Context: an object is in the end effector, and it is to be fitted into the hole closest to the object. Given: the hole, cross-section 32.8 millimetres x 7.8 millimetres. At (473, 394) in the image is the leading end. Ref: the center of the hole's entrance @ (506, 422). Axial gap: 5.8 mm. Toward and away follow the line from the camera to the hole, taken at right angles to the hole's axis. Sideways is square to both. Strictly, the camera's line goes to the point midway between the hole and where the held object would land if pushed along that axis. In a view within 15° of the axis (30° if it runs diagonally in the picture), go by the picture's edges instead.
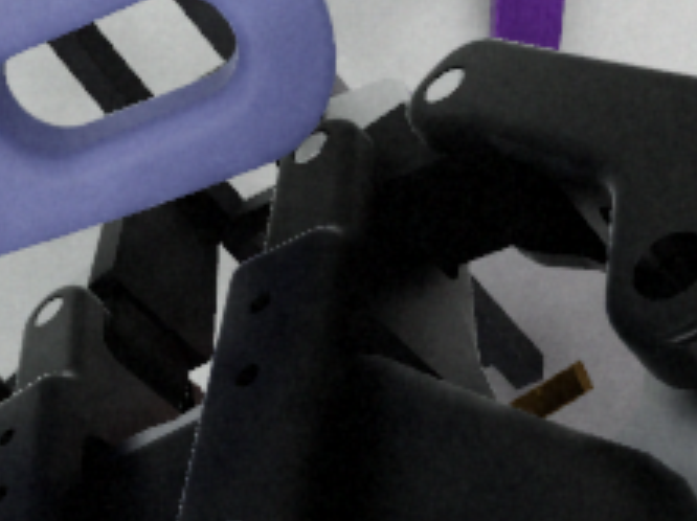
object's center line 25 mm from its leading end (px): (400, 319)
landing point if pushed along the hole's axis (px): (488, 407)
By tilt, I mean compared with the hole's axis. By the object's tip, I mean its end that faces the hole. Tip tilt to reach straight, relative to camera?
5° away from the camera.
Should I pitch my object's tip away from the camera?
Yes.
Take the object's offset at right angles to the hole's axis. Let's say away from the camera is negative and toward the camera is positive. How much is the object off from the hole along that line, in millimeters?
-6.9 mm
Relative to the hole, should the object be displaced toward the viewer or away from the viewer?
Toward the viewer
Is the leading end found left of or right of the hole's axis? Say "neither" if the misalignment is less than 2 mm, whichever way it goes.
neither
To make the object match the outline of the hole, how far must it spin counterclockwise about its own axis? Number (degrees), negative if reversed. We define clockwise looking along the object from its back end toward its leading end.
16
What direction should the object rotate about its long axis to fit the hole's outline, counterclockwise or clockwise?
counterclockwise
